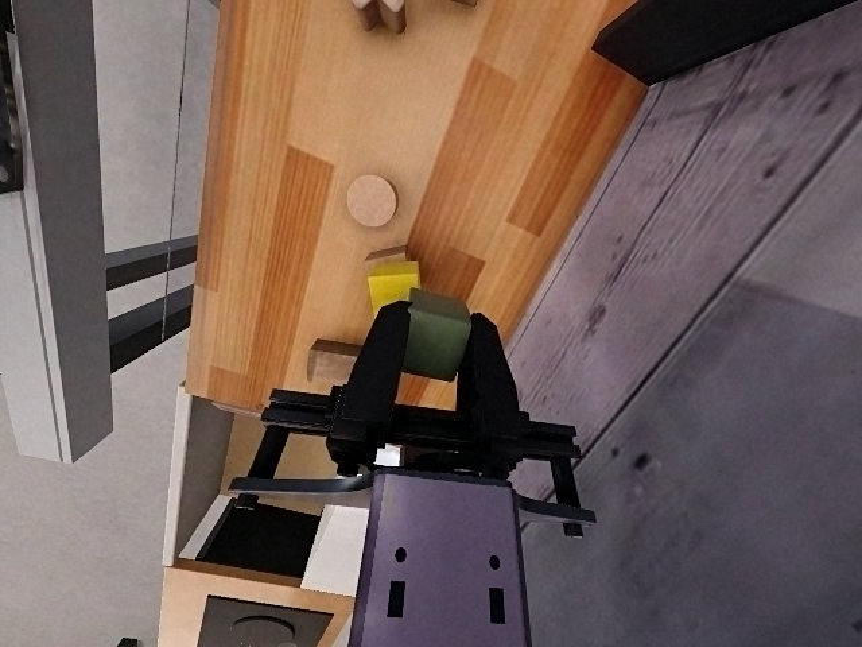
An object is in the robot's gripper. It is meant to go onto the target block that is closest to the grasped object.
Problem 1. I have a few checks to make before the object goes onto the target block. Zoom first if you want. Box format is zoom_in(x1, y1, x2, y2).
zoom_in(320, 200, 540, 420)
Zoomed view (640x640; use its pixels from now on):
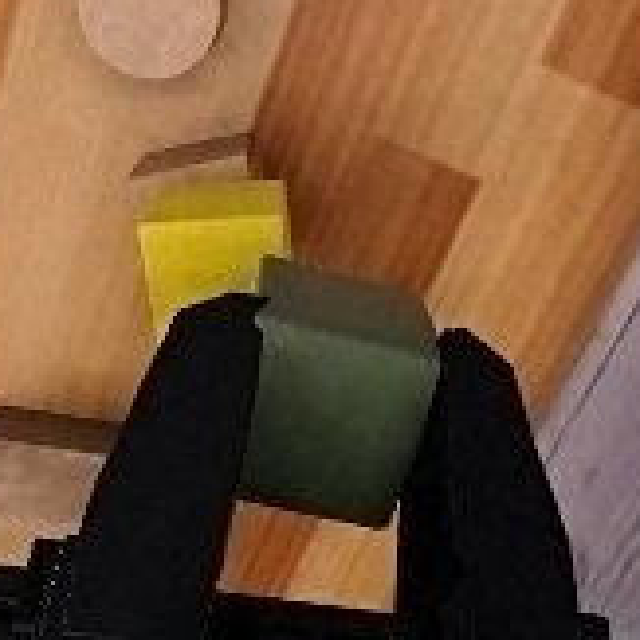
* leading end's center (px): (319, 350)
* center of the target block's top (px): (219, 289)
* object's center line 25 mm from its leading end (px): (324, 424)
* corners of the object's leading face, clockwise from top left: (261, 249), (425, 292), (371, 441), (219, 405)
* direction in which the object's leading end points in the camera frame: [-0.03, -0.42, 0.91]
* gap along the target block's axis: 31 mm
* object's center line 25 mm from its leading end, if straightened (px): (325, 425)
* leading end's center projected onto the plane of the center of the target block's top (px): (314, 285)
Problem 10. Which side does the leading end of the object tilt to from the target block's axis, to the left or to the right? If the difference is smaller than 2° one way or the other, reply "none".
none
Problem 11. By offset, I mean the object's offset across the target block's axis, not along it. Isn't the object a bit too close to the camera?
Yes
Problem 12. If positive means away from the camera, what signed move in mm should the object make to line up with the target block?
+2 mm
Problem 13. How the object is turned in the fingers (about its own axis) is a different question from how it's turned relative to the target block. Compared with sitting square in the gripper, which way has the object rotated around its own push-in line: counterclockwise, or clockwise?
It has rotated clockwise, by 6 degrees.
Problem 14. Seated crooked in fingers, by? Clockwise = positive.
+6°
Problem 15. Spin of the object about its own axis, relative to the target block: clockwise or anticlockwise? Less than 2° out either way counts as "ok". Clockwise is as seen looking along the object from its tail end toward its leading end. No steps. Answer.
clockwise
